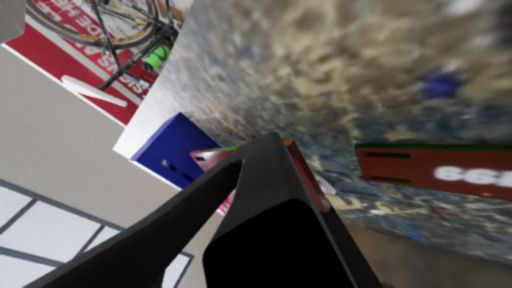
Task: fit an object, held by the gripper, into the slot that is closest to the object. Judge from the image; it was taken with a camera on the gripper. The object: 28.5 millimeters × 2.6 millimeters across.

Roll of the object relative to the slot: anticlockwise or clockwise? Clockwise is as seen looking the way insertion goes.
clockwise
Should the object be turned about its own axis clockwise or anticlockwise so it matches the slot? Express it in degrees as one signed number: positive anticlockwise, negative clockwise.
+12.5
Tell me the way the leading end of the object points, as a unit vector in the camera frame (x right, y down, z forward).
[-0.63, 0.07, 0.77]
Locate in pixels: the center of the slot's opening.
(179, 172)
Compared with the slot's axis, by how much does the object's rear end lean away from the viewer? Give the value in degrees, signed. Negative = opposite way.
-1.4
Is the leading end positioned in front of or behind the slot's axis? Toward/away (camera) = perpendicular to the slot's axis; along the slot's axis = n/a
behind
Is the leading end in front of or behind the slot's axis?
behind
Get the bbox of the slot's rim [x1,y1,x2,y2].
[161, 159, 195, 183]
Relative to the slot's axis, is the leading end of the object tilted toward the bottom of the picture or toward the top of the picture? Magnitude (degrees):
down, 0.1°
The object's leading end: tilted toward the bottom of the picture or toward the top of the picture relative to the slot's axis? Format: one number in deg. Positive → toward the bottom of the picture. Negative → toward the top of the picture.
+0.1
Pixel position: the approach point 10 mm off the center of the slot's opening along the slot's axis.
(183, 173)
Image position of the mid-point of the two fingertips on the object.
(286, 173)
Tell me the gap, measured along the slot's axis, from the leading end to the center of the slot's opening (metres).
0.0334 m
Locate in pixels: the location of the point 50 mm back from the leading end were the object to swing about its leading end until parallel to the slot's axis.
(253, 174)
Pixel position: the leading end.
(204, 168)
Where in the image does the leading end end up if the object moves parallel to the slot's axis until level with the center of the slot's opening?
(186, 166)
